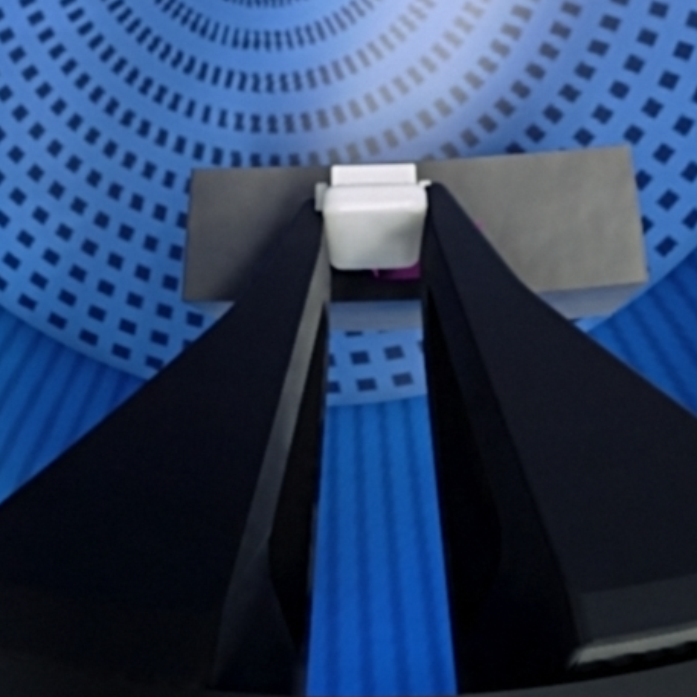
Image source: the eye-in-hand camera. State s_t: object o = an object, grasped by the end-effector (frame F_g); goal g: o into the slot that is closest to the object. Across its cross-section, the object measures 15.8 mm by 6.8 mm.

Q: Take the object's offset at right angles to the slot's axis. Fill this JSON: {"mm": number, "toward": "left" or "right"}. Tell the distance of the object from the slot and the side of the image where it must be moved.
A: {"mm": 6.9, "toward": "right"}
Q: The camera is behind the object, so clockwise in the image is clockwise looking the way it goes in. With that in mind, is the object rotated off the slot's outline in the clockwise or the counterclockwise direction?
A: It's rotated off in the counterclockwise direction.
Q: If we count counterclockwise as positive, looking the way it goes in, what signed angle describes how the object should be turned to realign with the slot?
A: -2°
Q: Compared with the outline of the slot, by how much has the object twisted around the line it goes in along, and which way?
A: Anticlockwise, 2°.
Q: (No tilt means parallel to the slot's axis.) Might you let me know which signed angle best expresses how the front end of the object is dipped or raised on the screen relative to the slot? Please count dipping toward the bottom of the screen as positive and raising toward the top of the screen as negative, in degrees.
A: +8°
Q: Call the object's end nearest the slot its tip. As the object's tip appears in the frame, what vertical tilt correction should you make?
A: Tip tilted up
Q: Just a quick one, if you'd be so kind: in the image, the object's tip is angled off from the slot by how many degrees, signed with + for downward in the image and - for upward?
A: +8°
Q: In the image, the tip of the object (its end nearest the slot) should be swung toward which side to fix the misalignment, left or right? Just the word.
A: right
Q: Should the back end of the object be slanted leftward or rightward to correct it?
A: It should be slanted leftward.
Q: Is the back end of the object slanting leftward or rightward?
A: It slants rightward.
